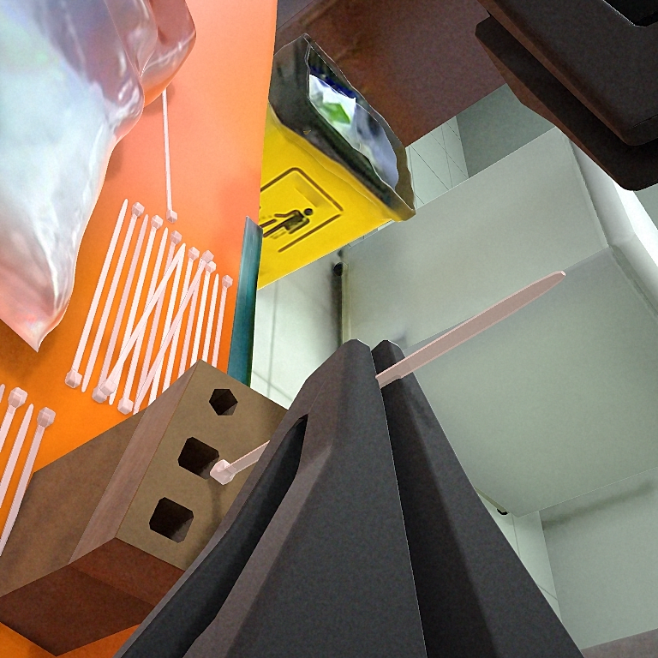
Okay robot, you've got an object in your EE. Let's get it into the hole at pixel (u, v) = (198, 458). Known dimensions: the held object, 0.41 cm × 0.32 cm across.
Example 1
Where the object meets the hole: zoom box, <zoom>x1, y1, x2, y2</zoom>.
<zoom>160, 390, 290, 520</zoom>
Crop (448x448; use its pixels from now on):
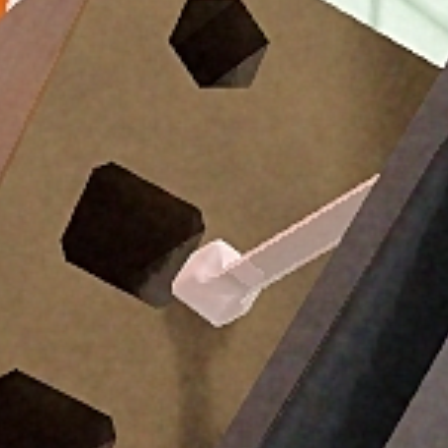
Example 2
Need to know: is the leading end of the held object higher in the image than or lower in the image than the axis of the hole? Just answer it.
lower
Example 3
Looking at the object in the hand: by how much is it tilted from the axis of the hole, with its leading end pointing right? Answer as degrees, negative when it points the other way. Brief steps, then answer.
Leading end at (204, 291)
20 mm back along its center line: (348, 206)
If it were straight, that would be at (351, 205)
The difference has a component of 3.2 px left
At about 16.69 px/mm, that's 3.2 / 16.69 = 0.2 mm
Its back end leans asin(0.2 / 20) = 1° that way, so its leading end points right
Answer: 1
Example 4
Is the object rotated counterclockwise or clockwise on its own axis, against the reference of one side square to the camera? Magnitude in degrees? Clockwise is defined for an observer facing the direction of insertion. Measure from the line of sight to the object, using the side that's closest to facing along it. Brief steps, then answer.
Across its leading end, its midline runs from (177, 271) to (230, 311)
Square to the camera, that would run from (187, 262) to (221, 321)
So it's rolled about 25° counterclockwise
Answer: 25° counterclockwise
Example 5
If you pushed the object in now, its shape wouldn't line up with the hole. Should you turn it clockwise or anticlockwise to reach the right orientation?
Turn it anticlockwise.
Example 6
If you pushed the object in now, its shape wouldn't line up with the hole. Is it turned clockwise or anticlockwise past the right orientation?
It's turned clockwise past it.
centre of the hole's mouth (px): (134, 234)
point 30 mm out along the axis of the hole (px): (354, 89)
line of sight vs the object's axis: 27°
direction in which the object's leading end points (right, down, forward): [-0.50, 0.38, 0.78]
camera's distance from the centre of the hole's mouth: 16.7 cm
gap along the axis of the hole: 1.0 mm
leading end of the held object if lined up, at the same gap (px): (140, 230)
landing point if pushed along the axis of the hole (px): (197, 295)
